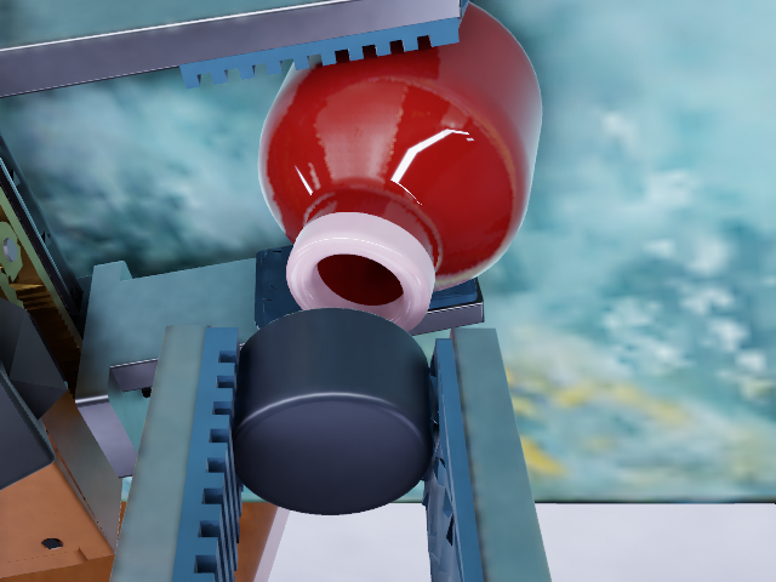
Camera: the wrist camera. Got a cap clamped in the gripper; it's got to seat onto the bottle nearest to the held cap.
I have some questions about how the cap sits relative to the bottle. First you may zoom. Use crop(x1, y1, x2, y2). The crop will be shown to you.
crop(140, 200, 500, 560)
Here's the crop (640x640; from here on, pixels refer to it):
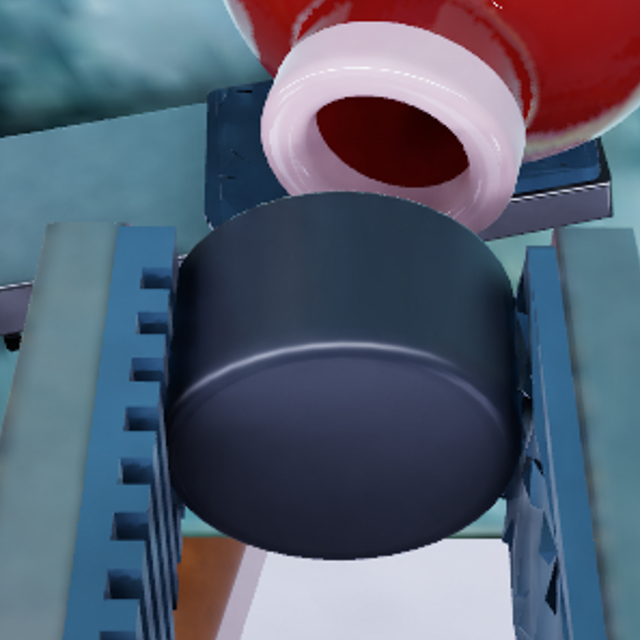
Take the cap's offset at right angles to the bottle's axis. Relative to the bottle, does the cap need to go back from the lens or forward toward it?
Back from the lens, 1.9 mm.
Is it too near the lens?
Yes
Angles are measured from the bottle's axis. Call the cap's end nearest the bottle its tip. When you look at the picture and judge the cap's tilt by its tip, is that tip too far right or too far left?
The tip is too far left.
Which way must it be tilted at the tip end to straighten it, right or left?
right
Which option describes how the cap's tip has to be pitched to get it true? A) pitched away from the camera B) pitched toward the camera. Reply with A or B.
B
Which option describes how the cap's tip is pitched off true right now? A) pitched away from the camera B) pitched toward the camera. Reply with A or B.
A
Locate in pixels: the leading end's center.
(342, 313)
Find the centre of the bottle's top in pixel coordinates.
(382, 164)
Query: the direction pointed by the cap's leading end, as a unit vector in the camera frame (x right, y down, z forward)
[-0.04, -0.68, 0.73]
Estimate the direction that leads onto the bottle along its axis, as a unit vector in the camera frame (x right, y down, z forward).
[0.21, -0.71, 0.67]
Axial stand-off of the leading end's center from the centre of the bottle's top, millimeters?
17.0 mm
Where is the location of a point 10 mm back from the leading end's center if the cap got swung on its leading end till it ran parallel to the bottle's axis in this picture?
(307, 422)
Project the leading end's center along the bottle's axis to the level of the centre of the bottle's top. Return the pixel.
(393, 152)
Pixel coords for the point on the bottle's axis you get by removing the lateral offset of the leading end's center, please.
(331, 324)
